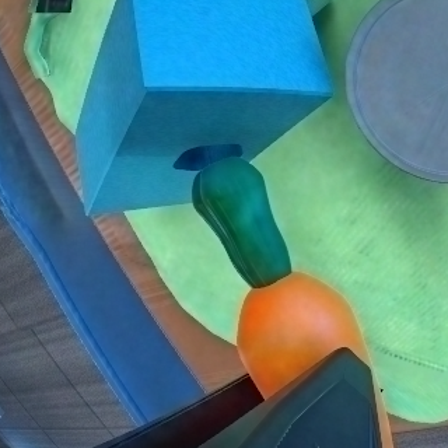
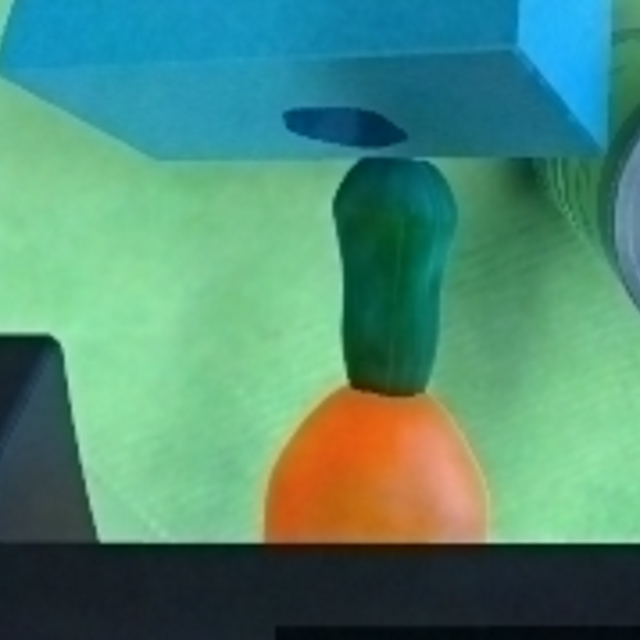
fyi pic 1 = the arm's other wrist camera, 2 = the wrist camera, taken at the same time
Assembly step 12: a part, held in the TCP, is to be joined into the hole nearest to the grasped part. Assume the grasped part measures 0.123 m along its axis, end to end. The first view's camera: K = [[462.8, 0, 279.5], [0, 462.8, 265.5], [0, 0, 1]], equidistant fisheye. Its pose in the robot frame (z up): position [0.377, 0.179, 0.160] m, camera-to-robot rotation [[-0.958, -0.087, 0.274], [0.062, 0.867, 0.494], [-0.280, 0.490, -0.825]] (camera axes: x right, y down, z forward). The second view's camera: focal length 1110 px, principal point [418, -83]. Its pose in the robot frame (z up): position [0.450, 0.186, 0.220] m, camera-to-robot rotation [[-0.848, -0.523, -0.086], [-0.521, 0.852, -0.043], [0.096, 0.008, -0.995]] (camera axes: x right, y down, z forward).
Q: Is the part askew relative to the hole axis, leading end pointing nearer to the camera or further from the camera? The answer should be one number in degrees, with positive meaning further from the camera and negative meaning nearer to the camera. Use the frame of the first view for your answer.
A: -9.7
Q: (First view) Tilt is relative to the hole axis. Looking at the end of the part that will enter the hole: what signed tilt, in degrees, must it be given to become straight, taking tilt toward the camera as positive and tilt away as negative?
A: -9.7°
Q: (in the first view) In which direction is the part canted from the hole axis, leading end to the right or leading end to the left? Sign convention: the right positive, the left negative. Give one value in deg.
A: -12.8
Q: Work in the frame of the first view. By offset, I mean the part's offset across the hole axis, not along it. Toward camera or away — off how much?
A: 11.3 mm toward the camera.
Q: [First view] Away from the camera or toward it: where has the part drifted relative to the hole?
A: Toward it
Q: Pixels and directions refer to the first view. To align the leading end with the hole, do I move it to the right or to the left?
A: left
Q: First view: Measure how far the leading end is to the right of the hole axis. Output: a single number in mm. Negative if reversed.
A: 1.4
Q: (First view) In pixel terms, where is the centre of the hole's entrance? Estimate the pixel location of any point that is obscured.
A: [208, 157]
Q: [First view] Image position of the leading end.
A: [215, 163]
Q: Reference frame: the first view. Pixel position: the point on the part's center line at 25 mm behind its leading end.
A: [260, 261]
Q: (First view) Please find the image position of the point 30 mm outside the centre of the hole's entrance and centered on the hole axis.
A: [232, 271]
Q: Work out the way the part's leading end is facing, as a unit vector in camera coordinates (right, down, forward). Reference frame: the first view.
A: [-0.42, -0.90, -0.12]
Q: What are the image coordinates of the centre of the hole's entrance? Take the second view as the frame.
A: [345, 127]
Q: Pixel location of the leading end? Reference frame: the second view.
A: [396, 157]
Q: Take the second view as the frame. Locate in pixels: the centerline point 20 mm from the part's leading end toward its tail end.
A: [388, 308]
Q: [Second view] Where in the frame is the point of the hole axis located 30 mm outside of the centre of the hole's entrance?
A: [313, 342]
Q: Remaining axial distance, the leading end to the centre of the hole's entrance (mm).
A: 5.7 mm
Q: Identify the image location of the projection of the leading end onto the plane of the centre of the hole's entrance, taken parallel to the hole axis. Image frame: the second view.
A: [401, 117]
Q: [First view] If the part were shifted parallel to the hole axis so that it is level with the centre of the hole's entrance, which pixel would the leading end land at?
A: [210, 141]
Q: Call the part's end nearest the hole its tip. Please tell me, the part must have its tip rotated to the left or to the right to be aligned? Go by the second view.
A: To the right.
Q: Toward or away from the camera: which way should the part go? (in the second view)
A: Away from the camera
